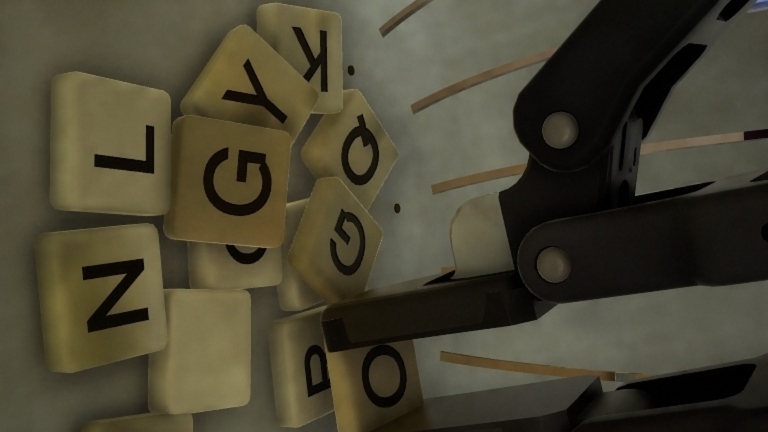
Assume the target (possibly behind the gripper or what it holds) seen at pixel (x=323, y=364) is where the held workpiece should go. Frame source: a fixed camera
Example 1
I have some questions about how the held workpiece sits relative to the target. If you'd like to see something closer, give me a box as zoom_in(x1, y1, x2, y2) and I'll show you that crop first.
zoom_in(210, 222, 420, 432)
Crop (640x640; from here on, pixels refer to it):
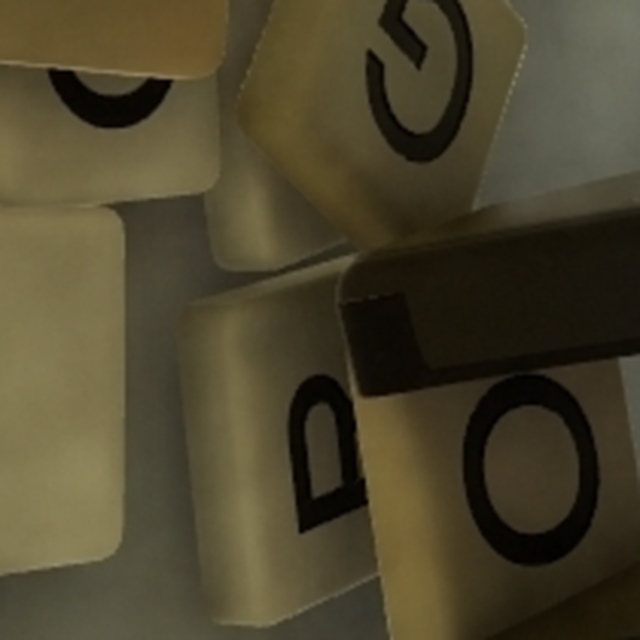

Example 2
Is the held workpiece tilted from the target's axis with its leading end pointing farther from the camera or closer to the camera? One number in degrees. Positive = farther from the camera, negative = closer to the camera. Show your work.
Leading end at (477, 471)
10 mm back along its center line: (604, 458)
If it were straight, that would be at (624, 477)
The difference has a component of 16.9 px closer to the camera
At about 9.14 px/mm, that's 16.9 / 9.14 = 1.8 mm
Its back end leans asin(1.8 / 10) = 10° that way, so its leading end points farther from the camera
Answer: 10

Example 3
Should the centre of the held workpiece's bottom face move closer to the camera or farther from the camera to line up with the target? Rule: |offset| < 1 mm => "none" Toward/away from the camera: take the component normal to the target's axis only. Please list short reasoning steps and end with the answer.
Leading end at (477, 471), target at (344, 433)
Gap along the axis ≈ 8.1 mm
Pushed straight on, it lands at (365, 466)
Its miss has a component of 22.0 px farther from the camera
Scale that way ≈ 9.89 px/mm
Offset = 22.0 / 9.89 = 2.2 mm
Answer: closer

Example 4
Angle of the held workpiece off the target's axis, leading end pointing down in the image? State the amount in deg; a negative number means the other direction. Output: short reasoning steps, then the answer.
Leading end at (477, 471)
10 mm back along its center line: (604, 458)
If it were straight, that would be at (624, 477)
The difference has a component of 18.6 px up in the image
At about 18.02 px/mm, that's 18.6 / 18.02 = 1.0 mm
Its back end leans asin(1.0 / 10) = 6° that way, so its leading end points down in the image
Answer: 6

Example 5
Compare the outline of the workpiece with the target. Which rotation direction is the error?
Clockwise

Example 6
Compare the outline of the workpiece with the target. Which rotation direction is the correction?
Counterclockwise

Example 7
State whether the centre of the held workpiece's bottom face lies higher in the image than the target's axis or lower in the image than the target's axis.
lower

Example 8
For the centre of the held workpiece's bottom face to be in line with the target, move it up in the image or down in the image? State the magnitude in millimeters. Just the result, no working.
1.9 mm up
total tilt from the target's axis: 12°
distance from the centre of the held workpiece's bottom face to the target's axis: 2.9 mm
